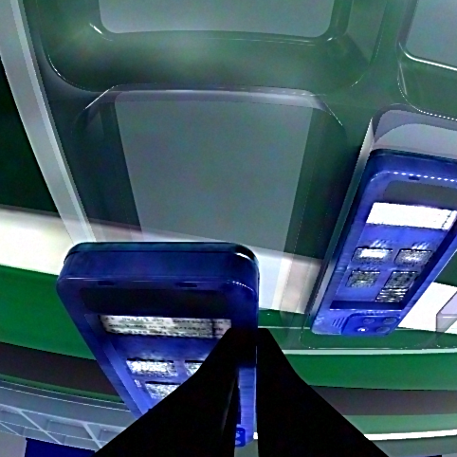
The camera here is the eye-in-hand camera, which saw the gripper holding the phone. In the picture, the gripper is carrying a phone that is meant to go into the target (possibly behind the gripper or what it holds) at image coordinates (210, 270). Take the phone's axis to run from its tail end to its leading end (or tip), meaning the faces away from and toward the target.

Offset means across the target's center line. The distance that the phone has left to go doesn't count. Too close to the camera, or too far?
Too far.
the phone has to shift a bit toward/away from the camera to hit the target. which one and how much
toward, 8.4 mm
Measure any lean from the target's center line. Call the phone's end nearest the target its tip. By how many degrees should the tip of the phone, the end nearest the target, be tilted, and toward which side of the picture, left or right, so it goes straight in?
2° to the left
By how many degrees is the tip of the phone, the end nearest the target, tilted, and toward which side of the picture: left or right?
2° to the right
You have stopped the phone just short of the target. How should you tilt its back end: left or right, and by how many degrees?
Right, 2°
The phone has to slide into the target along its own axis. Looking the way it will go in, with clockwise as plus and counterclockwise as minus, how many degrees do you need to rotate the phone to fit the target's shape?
+3°
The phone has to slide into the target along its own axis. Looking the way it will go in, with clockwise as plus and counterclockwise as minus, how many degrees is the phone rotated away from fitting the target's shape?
-3°
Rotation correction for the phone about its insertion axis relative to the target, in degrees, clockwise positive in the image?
+3
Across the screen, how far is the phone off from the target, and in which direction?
4.3 mm to the left
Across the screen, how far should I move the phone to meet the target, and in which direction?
4.3 mm to the right
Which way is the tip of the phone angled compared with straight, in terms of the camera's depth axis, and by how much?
Away from the camera, 8°
